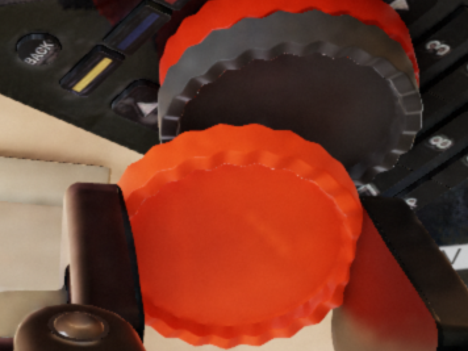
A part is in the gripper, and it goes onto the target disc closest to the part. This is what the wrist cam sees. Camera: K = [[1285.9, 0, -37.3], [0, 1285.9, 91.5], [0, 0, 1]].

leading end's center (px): (228, 223)
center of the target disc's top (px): (289, 132)
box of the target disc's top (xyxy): [160, 45, 424, 207]
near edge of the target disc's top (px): (280, 46)
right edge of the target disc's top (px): (424, 115)
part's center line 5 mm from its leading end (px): (233, 250)
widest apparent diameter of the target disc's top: 265 px
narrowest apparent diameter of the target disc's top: 160 px
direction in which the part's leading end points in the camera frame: [0.05, -0.58, 0.82]
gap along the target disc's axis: 8.7 mm
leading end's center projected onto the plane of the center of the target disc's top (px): (222, 170)
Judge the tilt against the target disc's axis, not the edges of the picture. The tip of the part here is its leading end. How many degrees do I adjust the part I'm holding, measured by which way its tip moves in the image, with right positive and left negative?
3°
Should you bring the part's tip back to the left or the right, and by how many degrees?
The right, 3°
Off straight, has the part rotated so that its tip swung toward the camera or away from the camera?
Away from the camera
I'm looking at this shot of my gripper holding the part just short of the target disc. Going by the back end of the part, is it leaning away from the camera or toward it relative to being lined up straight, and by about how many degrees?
Toward the camera, 14°
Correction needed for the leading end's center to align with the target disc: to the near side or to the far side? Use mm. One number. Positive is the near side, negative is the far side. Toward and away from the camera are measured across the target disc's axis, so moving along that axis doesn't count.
6.3
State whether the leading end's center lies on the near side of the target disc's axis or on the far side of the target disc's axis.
far side
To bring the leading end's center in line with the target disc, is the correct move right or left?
right
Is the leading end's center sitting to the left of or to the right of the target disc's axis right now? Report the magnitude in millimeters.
9.1 mm left
